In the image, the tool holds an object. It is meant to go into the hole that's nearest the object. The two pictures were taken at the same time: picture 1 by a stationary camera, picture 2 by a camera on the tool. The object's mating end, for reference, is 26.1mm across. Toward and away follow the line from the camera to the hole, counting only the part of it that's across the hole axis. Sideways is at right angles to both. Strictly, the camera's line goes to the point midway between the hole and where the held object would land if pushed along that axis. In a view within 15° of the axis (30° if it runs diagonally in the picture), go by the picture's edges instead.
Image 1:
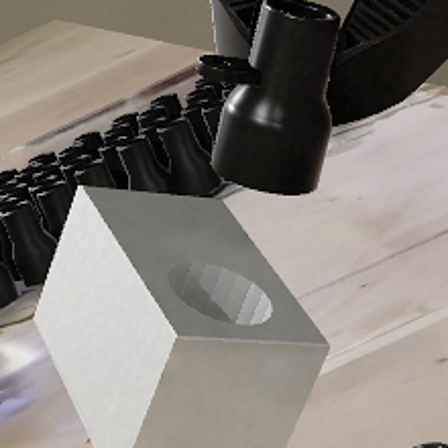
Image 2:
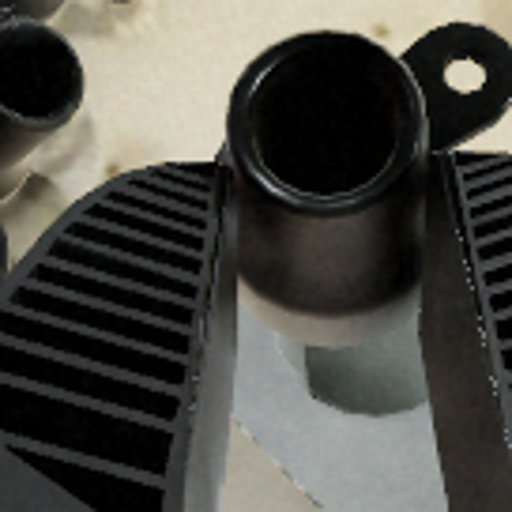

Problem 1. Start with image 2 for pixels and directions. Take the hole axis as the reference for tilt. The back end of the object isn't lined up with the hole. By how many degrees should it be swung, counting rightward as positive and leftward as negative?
-6°

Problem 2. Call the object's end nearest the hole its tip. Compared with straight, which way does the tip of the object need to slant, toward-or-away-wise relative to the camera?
Toward the camera
